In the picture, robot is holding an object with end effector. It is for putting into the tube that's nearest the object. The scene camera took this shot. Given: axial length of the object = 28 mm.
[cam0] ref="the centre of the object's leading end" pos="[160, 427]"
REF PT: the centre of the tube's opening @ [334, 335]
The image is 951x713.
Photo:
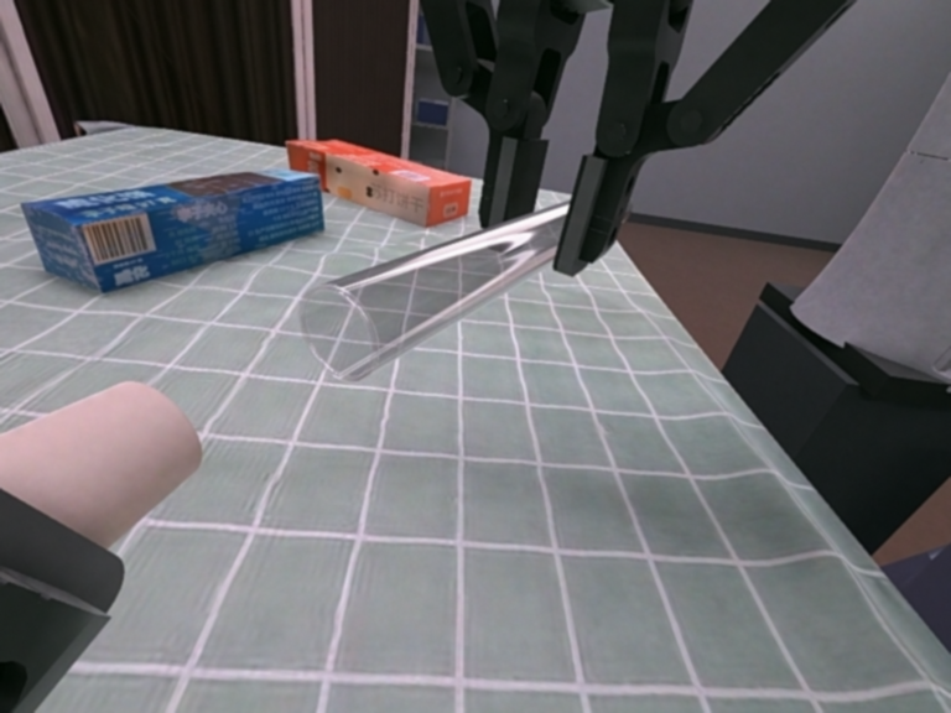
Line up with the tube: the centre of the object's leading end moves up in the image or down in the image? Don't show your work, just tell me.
Up

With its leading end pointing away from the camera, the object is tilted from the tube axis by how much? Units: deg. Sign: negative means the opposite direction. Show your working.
If it were straight, the object would be seen about 73° from end-on
It's seen about 64° from end-on
Its tail end leans 73 - 64 = 9° towards the camera, so its leading end points away from the camera
Answer: 9

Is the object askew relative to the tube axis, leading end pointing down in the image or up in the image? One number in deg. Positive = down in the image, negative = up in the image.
-7

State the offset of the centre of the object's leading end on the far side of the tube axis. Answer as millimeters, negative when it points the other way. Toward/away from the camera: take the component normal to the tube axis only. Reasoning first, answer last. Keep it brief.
Leading end at [160, 427], tube at [334, 335]
Gap along the axis ≈ 31.2 mm
Pushed straight in, it lands at [328, 346]
Its miss has a component of 10.3 px away from the camera
Scale that way ≈ 3.27 px/mm
Offset = 10.3 / 3.27 = 3.1 mm
Answer: 3.1

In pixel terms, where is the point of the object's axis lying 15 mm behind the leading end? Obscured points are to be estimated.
[39, 504]

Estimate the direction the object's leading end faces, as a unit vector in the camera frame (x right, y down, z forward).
[0.33, -0.44, 0.83]

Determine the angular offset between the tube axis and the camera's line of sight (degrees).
53°

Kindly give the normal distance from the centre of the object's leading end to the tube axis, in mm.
3.4 mm
